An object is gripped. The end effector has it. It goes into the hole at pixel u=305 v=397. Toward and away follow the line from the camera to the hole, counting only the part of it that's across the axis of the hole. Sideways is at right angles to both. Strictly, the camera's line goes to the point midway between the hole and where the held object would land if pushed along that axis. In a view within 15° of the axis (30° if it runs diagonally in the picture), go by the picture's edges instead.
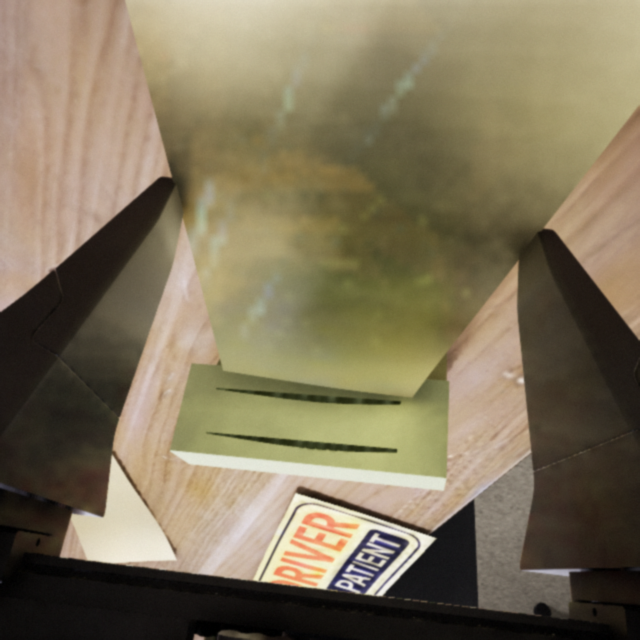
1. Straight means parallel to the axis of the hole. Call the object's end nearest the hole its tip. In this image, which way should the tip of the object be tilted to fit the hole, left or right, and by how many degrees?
Right, 10 degrees
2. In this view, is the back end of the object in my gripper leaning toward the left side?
No
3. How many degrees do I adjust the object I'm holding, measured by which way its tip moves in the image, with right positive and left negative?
10°
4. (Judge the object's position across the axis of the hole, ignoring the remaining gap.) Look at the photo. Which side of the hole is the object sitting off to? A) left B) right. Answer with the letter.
B
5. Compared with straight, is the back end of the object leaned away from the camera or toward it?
Toward the camera
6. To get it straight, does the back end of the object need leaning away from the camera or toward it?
Away from the camera
